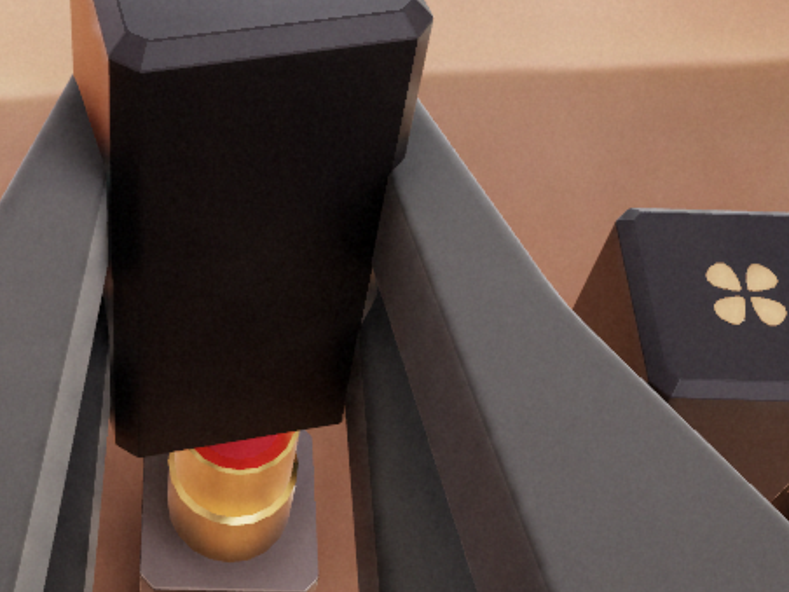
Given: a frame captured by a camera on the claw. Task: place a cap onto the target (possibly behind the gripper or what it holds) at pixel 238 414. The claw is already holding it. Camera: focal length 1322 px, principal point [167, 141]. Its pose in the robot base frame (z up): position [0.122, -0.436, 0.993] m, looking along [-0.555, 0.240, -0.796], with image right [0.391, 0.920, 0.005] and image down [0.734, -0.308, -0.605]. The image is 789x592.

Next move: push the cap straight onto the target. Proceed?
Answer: Not yet. Swing the cap's top 8° nearer to the camera, pivoting on its leading end. Move the cap 3.1 mm to the right and 4.7 mm further from the camera. Then slide it straight on.
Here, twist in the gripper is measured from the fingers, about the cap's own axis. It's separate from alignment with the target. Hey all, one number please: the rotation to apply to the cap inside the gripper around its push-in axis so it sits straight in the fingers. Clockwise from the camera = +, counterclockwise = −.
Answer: 13°
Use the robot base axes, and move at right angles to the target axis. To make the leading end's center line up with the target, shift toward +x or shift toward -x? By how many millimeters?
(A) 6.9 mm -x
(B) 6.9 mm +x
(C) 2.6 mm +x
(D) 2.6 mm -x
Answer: D
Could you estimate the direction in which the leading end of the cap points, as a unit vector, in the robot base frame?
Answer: [0.12, -0.07, -0.99]
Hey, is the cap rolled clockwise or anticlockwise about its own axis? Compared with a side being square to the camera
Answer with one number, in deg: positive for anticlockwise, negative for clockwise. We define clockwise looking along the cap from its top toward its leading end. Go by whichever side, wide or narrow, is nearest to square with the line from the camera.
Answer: 16
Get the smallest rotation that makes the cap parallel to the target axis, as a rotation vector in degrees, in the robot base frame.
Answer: [4, 7, 0]
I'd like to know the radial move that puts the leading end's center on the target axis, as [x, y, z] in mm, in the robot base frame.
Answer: [-2.6, 5.0, 0.0]
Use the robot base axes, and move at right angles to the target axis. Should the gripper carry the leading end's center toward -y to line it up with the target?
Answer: no
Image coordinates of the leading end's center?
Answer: [212, 341]
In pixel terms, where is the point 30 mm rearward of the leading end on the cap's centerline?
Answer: [230, 92]
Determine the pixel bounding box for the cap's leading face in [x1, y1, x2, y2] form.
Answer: [79, 237, 359, 461]
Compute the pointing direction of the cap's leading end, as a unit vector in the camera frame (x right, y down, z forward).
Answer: [-0.02, 0.71, 0.71]
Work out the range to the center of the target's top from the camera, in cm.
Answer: 14.2 cm
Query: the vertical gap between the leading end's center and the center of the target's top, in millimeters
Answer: 23.9 mm
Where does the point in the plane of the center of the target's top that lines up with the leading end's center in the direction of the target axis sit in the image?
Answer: [205, 453]
